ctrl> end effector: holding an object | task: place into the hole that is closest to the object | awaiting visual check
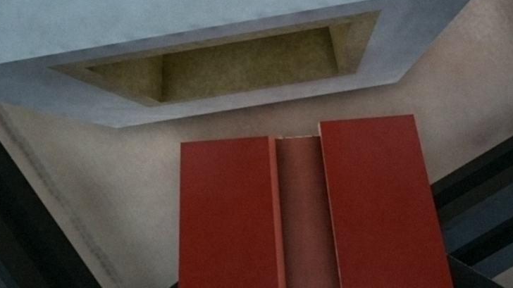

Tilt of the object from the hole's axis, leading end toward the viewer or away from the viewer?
toward

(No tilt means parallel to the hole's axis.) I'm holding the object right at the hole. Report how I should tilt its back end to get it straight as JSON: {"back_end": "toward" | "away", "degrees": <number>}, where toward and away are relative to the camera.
{"back_end": "toward", "degrees": 9}

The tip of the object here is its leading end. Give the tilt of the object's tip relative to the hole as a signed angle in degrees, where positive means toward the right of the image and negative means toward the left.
+2°

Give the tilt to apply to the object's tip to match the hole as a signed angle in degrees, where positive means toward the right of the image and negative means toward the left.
-2°

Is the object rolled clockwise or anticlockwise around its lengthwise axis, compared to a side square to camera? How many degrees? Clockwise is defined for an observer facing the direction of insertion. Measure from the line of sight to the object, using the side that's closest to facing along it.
anticlockwise, 4°

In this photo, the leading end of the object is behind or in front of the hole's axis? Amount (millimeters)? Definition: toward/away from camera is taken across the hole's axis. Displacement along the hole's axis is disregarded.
behind, 1.5 mm

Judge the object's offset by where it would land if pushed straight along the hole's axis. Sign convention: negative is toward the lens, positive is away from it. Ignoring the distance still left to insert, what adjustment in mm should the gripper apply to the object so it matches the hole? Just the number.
-1.5

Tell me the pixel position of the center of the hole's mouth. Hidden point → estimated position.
(235, 71)

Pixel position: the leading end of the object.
(297, 125)

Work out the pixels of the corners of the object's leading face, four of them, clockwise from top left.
(180, 136), (413, 111), (384, 118), (218, 135)

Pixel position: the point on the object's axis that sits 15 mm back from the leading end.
(305, 204)

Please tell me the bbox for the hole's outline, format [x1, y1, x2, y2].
[83, 22, 351, 102]

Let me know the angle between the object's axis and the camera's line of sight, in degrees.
88°

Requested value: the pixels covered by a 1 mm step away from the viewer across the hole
2.0

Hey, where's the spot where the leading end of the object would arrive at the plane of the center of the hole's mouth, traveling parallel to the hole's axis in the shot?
(288, 68)

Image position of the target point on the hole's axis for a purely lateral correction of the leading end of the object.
(240, 131)

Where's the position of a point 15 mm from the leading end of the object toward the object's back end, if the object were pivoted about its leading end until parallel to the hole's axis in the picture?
(309, 205)
